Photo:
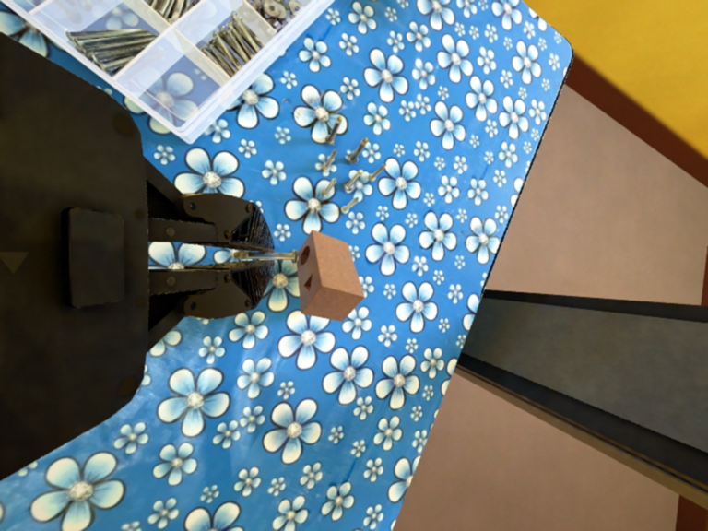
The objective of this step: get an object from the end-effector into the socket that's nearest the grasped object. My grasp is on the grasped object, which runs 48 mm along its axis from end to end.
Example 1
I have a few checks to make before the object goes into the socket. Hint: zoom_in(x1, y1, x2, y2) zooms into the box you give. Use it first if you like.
zoom_in(220, 200, 320, 300)
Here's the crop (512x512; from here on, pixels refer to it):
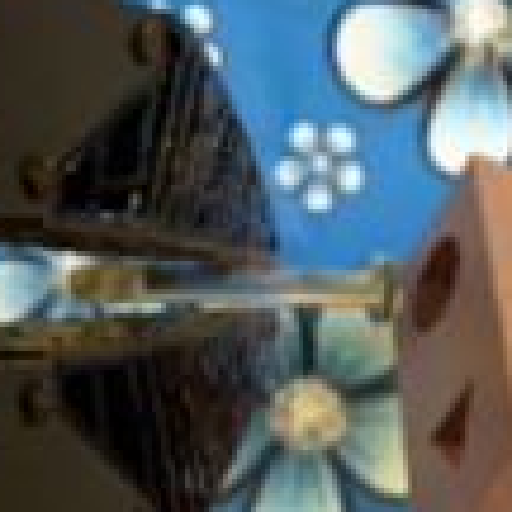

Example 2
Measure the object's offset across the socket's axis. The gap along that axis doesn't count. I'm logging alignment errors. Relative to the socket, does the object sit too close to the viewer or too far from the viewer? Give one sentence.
It sits too far from the viewer.

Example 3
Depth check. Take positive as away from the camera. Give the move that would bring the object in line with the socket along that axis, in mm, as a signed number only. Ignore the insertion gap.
-8.0

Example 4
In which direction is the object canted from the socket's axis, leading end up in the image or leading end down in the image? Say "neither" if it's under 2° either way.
up

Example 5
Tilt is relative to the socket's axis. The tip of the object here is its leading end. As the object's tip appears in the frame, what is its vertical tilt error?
Tip tilted up

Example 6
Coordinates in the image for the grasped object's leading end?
(396, 289)

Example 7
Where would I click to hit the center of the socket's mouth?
(435, 284)

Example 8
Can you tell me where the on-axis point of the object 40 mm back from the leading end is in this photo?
(130, 284)

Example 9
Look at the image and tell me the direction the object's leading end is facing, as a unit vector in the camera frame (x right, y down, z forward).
[0.83, 0.00, 0.55]

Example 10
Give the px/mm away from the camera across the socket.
2.2

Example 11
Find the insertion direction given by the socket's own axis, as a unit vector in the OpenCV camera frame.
[0.81, 0.27, 0.52]

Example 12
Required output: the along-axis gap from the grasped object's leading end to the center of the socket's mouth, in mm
3.0 mm

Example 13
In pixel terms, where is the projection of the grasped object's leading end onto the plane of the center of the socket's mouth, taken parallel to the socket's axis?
(413, 295)

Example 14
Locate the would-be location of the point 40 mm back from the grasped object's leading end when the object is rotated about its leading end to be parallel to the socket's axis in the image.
(140, 210)

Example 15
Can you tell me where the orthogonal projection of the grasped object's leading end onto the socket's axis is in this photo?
(417, 278)
